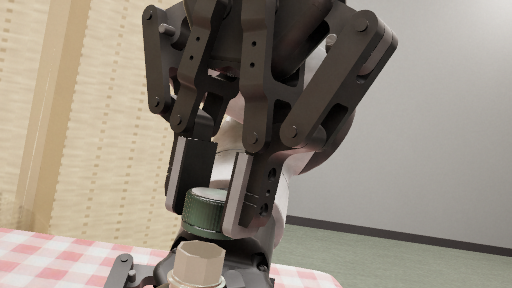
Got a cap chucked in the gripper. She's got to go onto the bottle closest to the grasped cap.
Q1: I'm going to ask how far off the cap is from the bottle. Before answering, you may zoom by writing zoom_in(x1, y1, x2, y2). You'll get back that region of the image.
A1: zoom_in(130, 158, 260, 288)
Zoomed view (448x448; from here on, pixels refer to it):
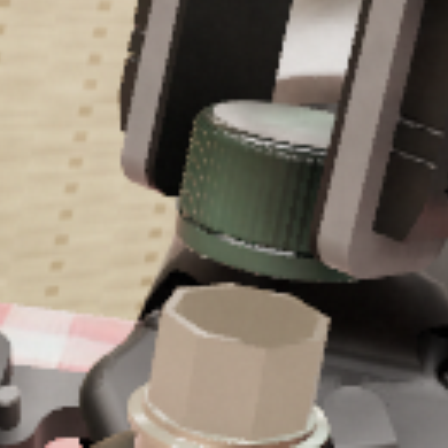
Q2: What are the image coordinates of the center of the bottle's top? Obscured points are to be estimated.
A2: (247, 314)
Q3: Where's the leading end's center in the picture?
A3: (279, 246)
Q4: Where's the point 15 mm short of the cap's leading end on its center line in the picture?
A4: (300, 142)
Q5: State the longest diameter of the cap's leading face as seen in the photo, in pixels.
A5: 213 px
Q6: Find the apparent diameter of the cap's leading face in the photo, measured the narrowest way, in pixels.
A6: 61 px
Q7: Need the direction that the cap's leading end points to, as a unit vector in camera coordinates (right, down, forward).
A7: [-0.19, 0.98, 0.07]
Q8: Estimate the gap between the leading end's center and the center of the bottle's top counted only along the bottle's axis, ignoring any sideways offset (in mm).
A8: 11.6 mm
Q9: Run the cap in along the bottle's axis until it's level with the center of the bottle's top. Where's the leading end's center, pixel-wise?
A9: (266, 325)
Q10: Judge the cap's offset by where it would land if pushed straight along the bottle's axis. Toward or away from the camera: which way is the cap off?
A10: Toward the camera
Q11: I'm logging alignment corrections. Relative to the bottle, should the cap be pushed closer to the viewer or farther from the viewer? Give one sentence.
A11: It should be pushed farther from the viewer.
